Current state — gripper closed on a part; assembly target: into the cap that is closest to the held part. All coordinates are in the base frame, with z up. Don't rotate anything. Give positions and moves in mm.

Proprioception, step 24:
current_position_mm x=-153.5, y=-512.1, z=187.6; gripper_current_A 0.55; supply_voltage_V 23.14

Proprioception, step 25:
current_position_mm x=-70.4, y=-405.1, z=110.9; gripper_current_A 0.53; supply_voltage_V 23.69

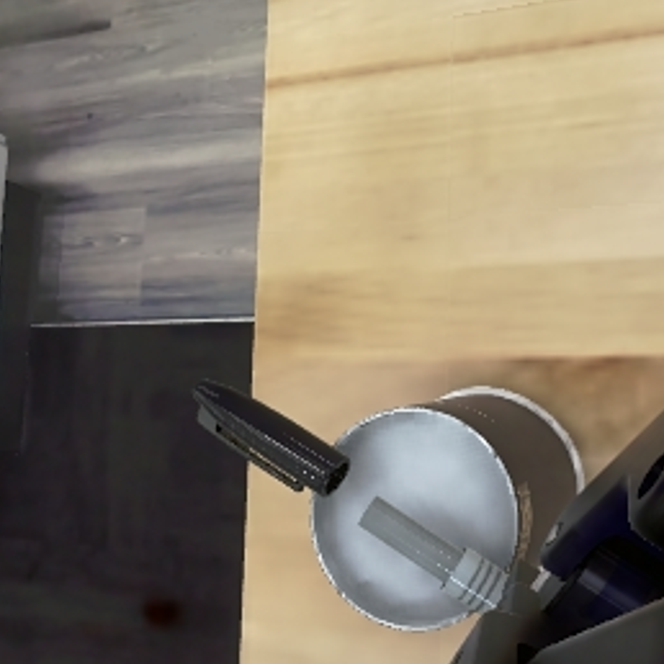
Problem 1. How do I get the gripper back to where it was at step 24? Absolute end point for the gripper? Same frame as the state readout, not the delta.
x=-153.5, y=-512.1, z=187.6
